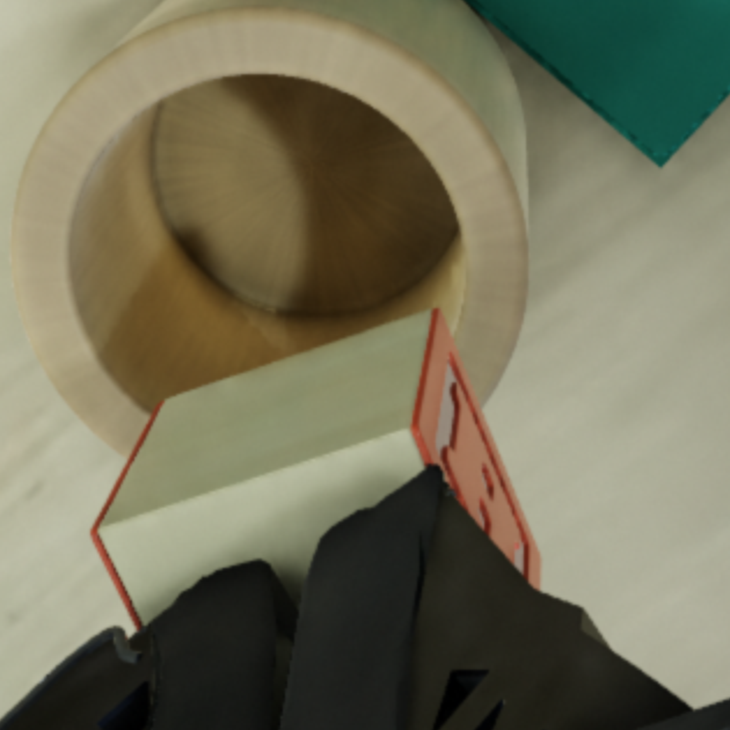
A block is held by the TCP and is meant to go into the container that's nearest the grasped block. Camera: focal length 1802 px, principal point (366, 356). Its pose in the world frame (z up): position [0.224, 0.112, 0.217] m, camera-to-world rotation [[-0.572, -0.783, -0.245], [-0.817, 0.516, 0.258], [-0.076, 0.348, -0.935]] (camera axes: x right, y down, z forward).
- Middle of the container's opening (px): (265, 272)
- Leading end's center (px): (351, 479)
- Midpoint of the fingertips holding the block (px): (257, 531)
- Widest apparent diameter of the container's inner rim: 400 px
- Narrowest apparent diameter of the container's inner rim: 375 px
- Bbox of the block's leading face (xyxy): [158, 304, 542, 640]
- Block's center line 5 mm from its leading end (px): (345, 501)
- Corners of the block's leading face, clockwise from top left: (158, 400), (439, 304), (542, 557), (270, 640)
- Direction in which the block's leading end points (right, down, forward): [0.10, -0.37, 0.92]
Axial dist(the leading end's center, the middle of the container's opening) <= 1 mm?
No
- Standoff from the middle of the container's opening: 24.7 mm
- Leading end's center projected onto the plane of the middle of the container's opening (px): (369, 389)
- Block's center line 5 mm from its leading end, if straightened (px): (347, 500)
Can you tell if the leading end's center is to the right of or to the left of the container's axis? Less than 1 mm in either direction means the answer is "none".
Right
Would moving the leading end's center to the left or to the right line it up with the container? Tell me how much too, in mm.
14.9 mm left
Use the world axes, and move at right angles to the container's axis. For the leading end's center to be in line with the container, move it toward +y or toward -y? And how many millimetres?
1.6 mm +y
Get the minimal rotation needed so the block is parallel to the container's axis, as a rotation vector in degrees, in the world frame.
[2, 0, 0]
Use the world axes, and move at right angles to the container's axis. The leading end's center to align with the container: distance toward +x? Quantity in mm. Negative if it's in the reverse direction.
17.8
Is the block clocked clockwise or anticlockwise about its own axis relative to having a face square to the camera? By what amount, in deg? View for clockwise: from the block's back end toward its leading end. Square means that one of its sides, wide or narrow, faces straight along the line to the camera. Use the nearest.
34.7 degrees anticlockwise
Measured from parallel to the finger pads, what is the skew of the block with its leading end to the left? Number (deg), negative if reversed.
0.3
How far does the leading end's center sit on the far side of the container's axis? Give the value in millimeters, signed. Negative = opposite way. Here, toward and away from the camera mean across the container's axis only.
9.9
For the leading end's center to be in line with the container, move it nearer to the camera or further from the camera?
Nearer
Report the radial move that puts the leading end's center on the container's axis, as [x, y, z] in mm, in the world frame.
[17.8, 1.6, 0.0]
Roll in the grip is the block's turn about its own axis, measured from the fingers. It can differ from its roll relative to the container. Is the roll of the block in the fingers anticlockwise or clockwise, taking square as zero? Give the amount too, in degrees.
4.2 degrees clockwise
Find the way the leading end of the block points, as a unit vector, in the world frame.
[0.00, -0.03, -1.00]
